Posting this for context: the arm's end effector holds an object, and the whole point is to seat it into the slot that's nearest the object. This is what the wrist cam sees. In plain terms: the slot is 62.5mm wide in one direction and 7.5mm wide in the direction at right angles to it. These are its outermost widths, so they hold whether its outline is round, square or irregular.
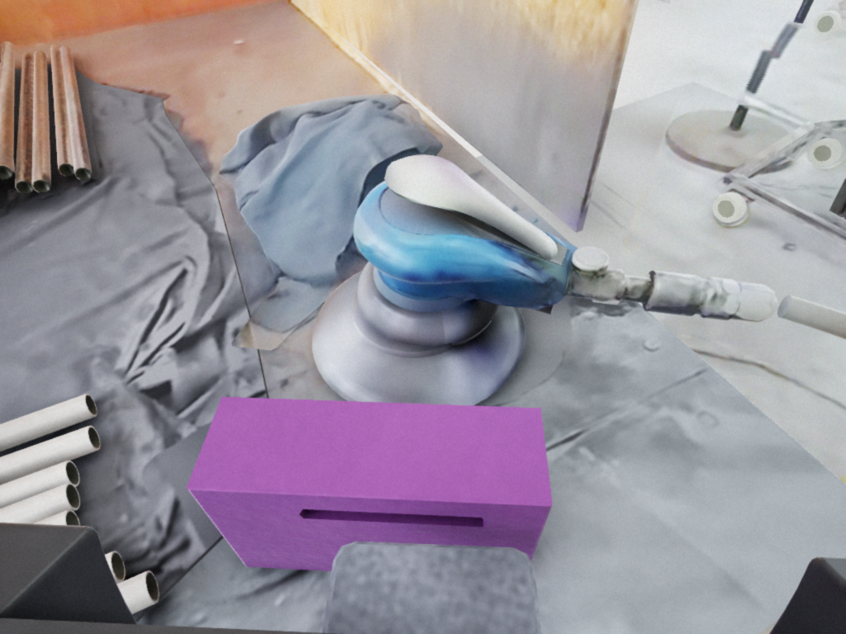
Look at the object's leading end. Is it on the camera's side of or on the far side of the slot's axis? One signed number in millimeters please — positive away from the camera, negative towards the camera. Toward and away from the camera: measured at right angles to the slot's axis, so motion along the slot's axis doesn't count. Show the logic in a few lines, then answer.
Leading end at (433, 544), slot at (392, 518)
Gap along the axis ≈ 10.2 mm
Pushed straight in, it lands at (435, 511)
Its miss has a component of 9.5 px towards the camera
Scale that way ≈ 1.28 px/mm
Offset = 9.5 / 1.28 = 7.4 mm
Answer: -7.4
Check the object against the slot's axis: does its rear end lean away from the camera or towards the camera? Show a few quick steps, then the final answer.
Leading end at (433, 544)
20 mm back along its center line: (431, 616)
If it were straight, that would be at (430, 617)
The difference has a component of 0.5 px towards the camera
At about 1.0 px/mm, that's 0.5 / 1.0 = 0.5 mm
Its rear end leans asin(0.5 / 20) = 1° that way, so its leading end points away from the camera
Answer: Towards
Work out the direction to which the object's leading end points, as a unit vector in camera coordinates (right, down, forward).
[0.04, -0.70, 0.71]
